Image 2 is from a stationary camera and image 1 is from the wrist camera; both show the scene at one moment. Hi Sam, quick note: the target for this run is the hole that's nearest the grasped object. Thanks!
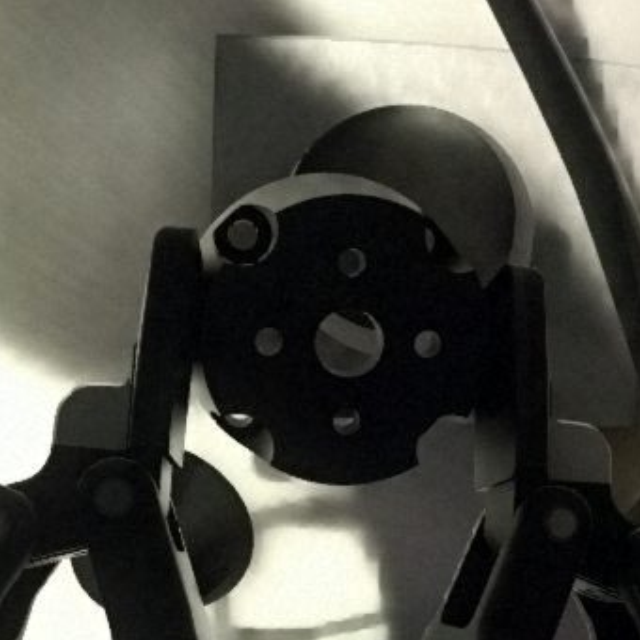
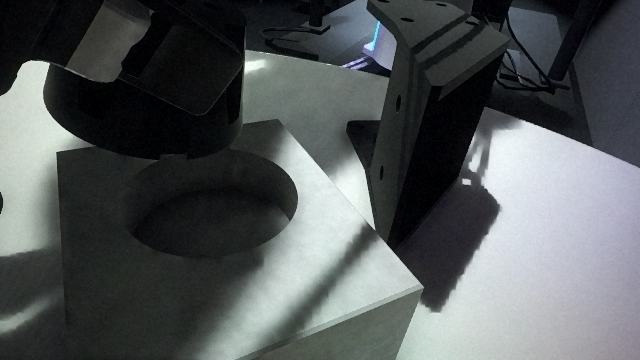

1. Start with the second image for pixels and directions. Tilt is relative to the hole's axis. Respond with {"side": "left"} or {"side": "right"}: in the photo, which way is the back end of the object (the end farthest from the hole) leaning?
{"side": "right"}

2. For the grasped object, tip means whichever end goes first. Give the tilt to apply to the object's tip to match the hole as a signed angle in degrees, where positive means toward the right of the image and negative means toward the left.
+13°

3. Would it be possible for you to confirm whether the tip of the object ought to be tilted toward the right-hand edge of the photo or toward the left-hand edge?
It ought to be tilted toward the right-hand edge.

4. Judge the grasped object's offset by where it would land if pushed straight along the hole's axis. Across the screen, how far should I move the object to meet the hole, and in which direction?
17.1 mm to the right

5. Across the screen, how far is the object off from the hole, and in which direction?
17.1 mm to the left

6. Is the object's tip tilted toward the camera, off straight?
No.

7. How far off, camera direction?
15.4 mm too far from the camera.
